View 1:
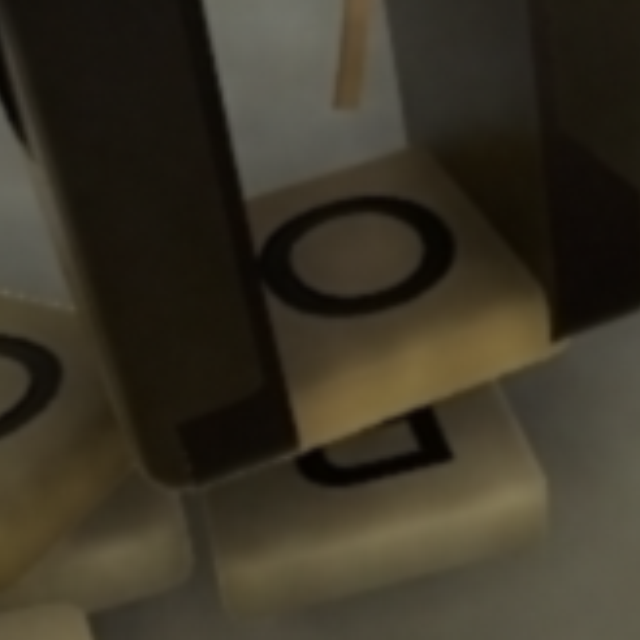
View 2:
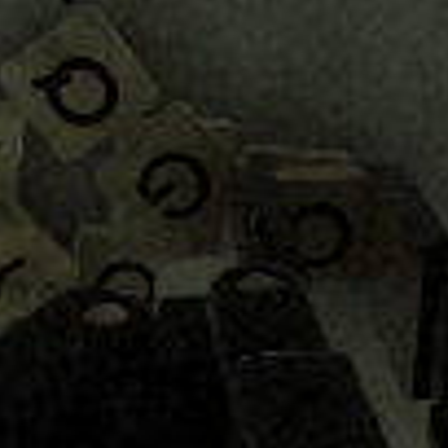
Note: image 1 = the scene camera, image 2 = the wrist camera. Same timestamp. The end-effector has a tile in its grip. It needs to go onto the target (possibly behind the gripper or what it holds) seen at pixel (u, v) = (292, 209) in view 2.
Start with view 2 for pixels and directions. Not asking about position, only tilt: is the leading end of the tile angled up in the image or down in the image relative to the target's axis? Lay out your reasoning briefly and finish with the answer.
Leading end at (311, 221)
10 mm back along its center line: (322, 249)
If it were straight, that would be at (327, 246)
The difference has a component of 2.6 px down in the image
At about 5.97 px/mm, that's 2.6 / 5.97 = 0.4 mm
Its back end leans asin(0.4 / 10) = 2° that way, so its leading end points up in the image
=> up
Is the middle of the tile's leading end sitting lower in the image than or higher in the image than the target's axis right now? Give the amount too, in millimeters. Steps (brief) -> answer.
Leading end at (311, 221), target at (292, 209)
Gap along the axis ≈ 6.9 mm
Pushed straight on, it lands at (301, 204)
Its miss has a component of 4.1 px up in the image
Scale that way ≈ 5.56 px/mm
Offset = 4.1 / 5.56 = 0.7 mm
=> 0.7 mm higher
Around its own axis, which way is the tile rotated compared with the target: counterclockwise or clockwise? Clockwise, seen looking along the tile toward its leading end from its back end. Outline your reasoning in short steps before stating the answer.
Across its leading end, its midline runs from (253, 223) to (368, 218)
Matched to the target, that would run from (254, 215) to (367, 226)
So it's rolled about 8° counterclockwise
=> counterclockwise
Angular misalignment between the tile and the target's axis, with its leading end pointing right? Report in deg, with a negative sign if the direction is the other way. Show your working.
Leading end at (311, 221)
10 mm back along its center line: (322, 249)
If it were straight, that would be at (327, 246)
The difference has a component of 4.9 px left
At about 6.32 px/mm, that's 4.9 / 6.32 = 0.8 mm
Its back end leans asin(0.8 / 10) = 5° that way, so its leading end points right
=> 5
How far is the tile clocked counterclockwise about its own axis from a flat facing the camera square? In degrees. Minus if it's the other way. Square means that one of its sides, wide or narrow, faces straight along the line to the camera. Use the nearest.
-22
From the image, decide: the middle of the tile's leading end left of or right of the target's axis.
right
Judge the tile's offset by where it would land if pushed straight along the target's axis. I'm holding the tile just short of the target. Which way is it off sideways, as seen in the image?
Right.
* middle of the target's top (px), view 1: (356, 423)
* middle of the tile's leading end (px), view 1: (364, 316)
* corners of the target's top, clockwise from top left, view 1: (176, 367), (466, 309), (555, 485), (214, 570)
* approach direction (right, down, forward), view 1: [-0.02, 0.86, 0.52]
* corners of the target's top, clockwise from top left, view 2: (246, 151), (356, 160), (336, 263), (228, 257)
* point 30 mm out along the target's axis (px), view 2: (341, 289)
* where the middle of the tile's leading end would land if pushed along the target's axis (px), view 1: (374, 410)
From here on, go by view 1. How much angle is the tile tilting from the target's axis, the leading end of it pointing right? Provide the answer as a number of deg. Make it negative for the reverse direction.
4
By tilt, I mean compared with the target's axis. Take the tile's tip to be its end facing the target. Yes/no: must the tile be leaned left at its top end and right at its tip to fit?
no
